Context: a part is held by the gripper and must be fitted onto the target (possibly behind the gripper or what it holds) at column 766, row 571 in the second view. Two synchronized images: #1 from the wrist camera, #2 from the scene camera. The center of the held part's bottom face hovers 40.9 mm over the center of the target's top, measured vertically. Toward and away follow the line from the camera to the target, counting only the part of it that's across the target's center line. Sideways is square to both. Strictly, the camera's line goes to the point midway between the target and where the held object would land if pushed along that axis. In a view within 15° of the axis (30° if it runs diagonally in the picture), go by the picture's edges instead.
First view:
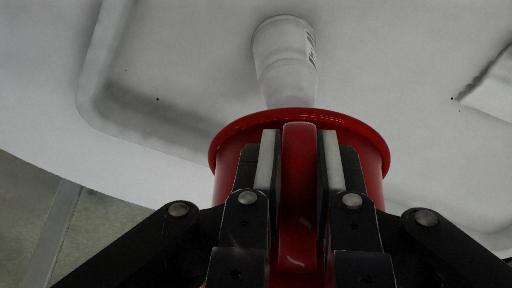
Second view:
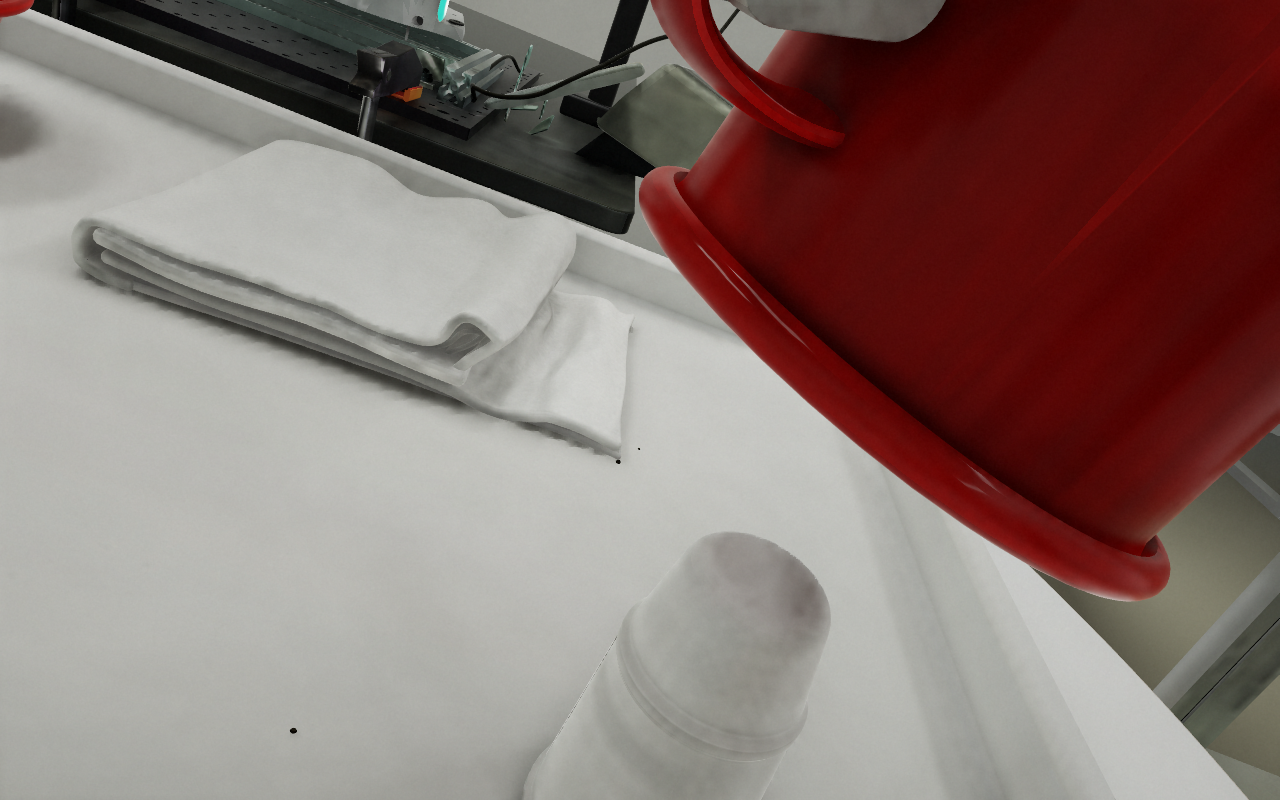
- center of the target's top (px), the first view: (291, 109)
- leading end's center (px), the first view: (297, 159)
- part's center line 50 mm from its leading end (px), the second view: (1134, 78)
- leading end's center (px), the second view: (879, 371)
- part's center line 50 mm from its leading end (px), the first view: (295, 253)
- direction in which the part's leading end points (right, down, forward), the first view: [0.06, -0.83, 0.56]
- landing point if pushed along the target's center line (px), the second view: (767, 570)
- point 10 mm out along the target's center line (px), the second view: (791, 527)
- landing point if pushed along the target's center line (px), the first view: (291, 109)
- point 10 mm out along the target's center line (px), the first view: (292, 120)

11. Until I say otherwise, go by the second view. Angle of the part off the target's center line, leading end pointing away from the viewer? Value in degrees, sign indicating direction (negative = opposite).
-5.9

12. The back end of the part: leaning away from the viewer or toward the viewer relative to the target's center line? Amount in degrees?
away, 5.9 degrees

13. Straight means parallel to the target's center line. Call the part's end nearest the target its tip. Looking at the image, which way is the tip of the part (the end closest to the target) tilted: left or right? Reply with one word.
left

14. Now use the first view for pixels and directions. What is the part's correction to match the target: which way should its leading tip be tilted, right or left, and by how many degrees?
Left, 5.9 degrees

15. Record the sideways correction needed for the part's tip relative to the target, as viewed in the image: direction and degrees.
Left, 5.9°

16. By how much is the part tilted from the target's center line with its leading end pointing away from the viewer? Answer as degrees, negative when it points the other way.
-11.3
